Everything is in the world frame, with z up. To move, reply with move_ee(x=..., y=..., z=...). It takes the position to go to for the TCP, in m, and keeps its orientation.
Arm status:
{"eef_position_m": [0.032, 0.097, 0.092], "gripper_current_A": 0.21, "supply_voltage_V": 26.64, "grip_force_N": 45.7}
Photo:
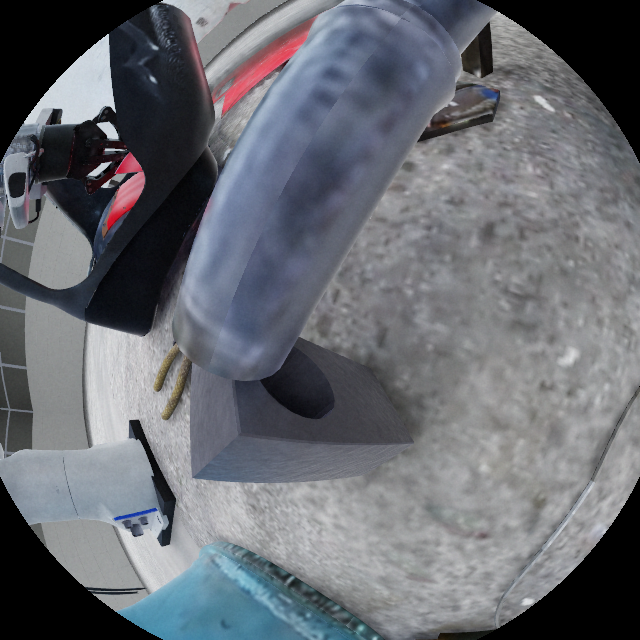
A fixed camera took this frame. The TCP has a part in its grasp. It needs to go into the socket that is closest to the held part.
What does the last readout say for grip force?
45.7 N
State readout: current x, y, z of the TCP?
[0.032, 0.097, 0.092]
